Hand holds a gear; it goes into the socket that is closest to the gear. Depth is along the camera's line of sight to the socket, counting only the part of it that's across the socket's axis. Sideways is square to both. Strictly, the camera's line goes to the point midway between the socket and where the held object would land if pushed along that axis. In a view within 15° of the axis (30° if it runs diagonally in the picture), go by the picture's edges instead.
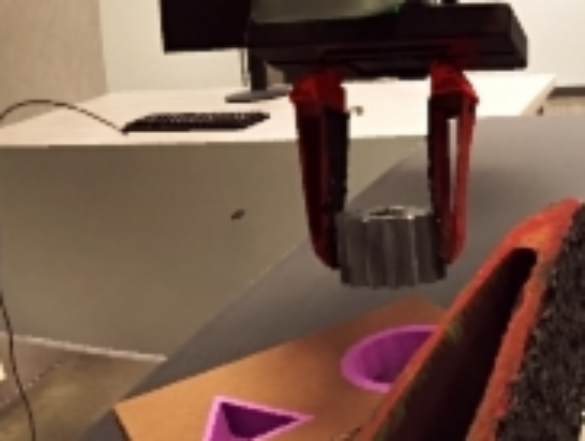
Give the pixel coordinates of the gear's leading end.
(393, 278)
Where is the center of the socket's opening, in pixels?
(408, 355)
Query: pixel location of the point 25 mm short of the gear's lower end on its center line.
(387, 213)
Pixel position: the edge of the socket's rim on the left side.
(352, 364)
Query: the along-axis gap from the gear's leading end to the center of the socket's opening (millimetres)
33.3 mm
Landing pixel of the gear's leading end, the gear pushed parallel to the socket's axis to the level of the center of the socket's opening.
(409, 355)
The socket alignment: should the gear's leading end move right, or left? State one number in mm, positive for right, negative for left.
-0.4
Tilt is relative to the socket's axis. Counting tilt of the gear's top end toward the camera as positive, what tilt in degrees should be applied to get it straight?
10°
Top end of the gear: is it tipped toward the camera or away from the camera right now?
away
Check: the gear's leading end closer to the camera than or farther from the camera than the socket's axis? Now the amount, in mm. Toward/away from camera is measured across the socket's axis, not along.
Unclear from this view: somewhere between 3.0 mm closer and 10.0 mm farther. A closer look or another angle would help.
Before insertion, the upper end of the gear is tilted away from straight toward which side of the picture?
Right
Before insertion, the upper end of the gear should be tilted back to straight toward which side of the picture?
Left
